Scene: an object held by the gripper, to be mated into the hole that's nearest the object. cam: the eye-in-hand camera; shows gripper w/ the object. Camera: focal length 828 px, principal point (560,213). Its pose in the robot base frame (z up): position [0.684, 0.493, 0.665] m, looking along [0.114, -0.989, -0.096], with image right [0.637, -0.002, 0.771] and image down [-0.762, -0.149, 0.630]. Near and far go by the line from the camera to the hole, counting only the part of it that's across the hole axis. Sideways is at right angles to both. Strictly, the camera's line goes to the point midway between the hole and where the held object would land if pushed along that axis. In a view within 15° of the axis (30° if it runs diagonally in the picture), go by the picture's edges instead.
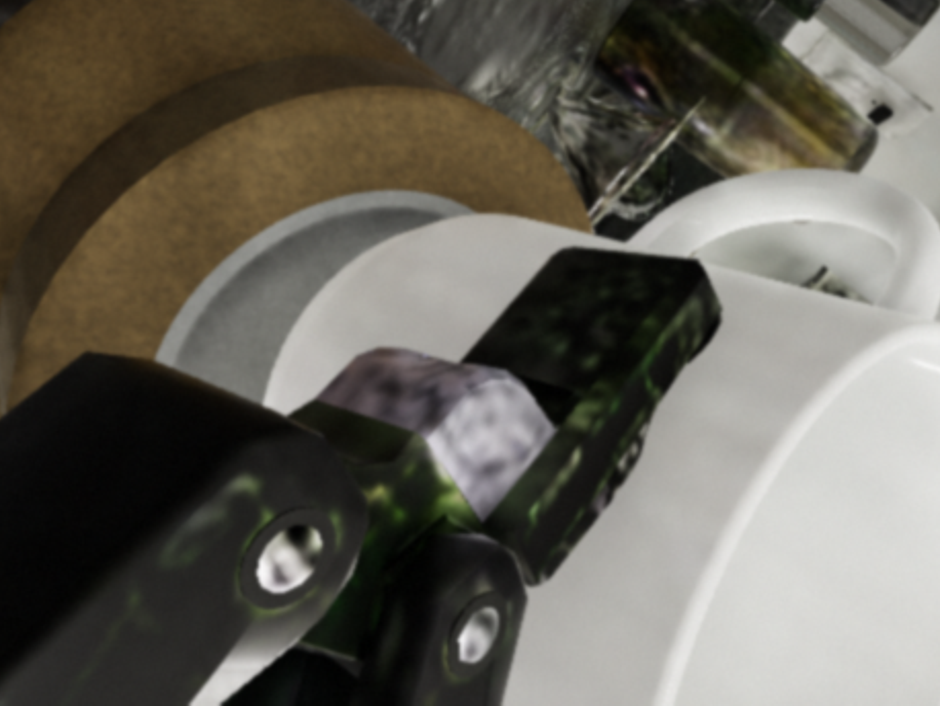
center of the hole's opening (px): (363,378)
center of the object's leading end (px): (426,394)
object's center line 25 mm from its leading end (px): (507,441)
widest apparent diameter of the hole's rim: 390 px
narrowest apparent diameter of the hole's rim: 286 px
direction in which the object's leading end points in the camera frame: [-0.67, -0.17, 0.72]
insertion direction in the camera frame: [-0.57, -0.37, 0.73]
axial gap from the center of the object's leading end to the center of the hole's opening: 17.7 mm
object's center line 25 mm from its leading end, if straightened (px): (492,471)
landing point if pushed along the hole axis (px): (388,349)
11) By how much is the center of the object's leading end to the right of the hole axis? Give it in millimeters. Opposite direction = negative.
7.5
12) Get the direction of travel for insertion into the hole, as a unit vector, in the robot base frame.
[0.00, -0.67, -0.74]
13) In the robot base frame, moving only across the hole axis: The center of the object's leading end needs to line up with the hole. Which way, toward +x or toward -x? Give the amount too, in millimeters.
7.7 mm -x
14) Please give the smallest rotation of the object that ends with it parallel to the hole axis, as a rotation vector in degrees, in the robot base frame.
[3, -9, 8]
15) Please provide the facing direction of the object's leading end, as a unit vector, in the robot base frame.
[-0.22, -0.69, -0.69]
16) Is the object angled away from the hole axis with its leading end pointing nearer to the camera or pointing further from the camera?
further
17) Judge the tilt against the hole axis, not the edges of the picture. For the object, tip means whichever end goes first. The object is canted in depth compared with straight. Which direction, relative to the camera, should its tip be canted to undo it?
Toward the camera
